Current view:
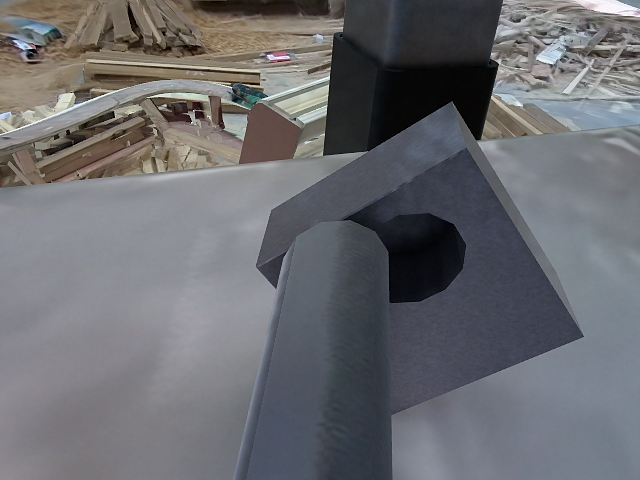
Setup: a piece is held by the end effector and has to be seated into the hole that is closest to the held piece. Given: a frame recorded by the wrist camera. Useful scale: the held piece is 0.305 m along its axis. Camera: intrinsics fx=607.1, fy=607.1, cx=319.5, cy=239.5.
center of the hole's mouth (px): (409, 260)
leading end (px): (335, 265)
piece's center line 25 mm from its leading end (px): (331, 310)
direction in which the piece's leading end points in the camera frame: [0.07, -0.51, 0.85]
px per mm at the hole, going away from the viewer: 2.3
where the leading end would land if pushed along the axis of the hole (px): (336, 253)
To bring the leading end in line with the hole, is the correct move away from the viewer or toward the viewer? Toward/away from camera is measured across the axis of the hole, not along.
away
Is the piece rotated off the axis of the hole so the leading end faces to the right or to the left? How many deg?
0°
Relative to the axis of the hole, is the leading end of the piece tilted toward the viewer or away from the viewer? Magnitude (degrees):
away, 2°
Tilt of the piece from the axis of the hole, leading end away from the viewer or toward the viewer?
away
